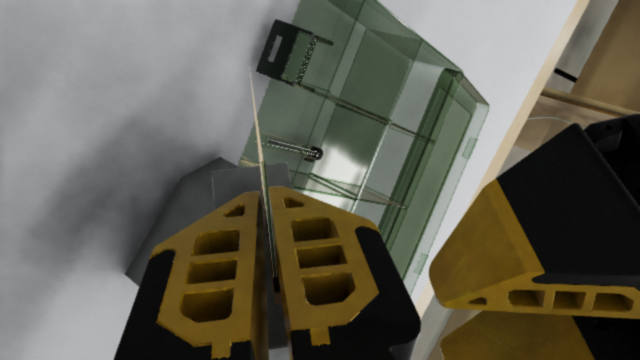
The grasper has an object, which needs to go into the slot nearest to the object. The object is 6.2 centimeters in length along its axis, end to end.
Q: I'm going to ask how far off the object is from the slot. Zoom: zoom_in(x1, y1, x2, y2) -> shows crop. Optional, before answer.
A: zoom_in(90, 50, 390, 350)
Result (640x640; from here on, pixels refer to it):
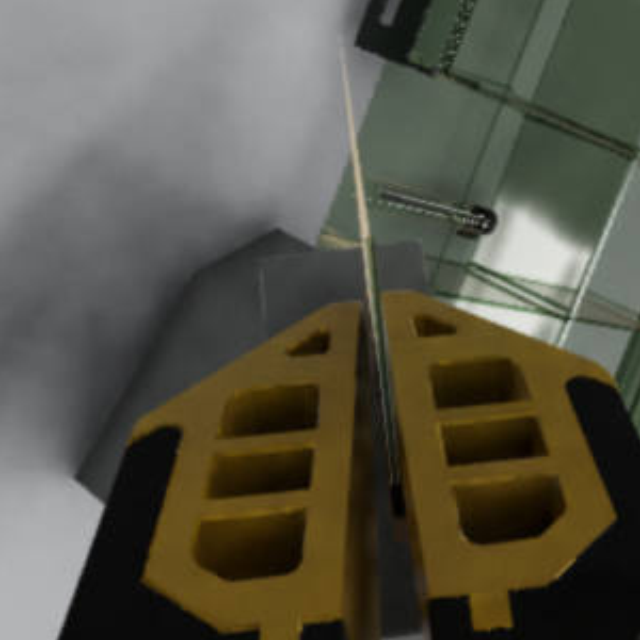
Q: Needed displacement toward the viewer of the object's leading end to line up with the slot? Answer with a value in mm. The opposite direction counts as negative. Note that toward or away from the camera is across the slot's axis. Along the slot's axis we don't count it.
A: -0.1
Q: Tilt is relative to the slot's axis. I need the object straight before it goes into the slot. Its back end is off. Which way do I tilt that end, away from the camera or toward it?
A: Toward the camera.
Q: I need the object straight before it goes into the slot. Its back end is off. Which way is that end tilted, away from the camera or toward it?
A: Away from the camera.
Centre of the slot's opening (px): (387, 402)
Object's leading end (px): (382, 386)
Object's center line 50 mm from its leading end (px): (361, 182)
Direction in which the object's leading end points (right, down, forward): [-0.02, 0.62, 0.78]
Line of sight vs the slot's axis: 21.2 deg
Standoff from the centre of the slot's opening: 8.0 mm
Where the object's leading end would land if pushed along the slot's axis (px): (384, 403)
